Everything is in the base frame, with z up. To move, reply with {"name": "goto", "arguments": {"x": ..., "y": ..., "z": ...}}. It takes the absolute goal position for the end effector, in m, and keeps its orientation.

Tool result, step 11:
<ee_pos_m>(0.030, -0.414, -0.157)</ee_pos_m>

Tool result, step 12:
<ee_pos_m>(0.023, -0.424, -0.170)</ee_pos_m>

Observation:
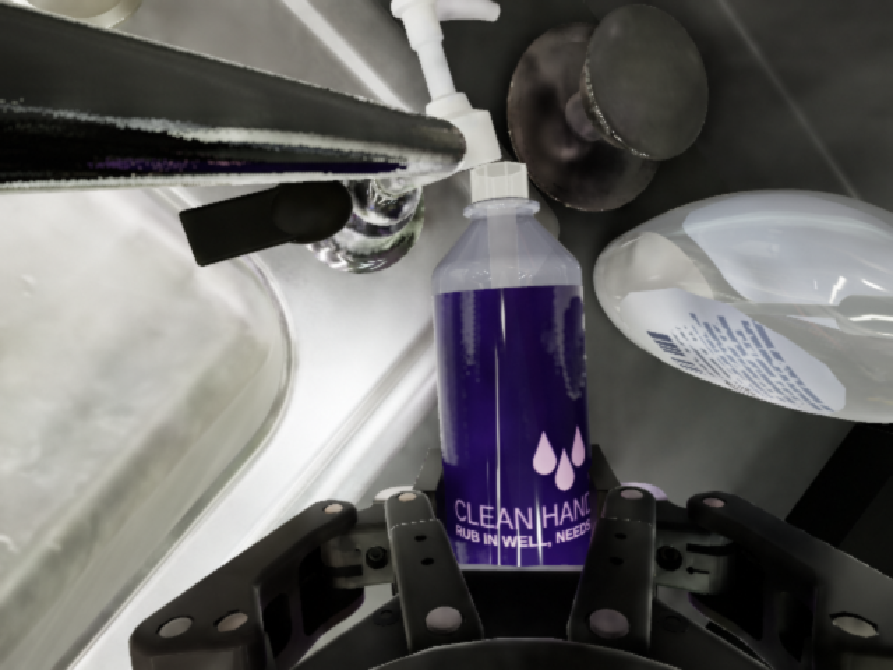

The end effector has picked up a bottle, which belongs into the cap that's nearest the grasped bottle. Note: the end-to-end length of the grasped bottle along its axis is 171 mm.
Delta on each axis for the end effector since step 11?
(-0.007, -0.010, -0.013)

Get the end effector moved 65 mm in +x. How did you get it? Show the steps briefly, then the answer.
Now at (0.023, -0.424, -0.170)
Move by (0.065, 0.000, 0.000)
x: 0.023 + 0.065 = 0.088
y: -0.424 + 0.000 = -0.424
z: -0.170 + 0.000 = -0.170
Final answer: {"name": "goto", "arguments": {"x": 0.088, "y": -0.424, "z": -0.170}}
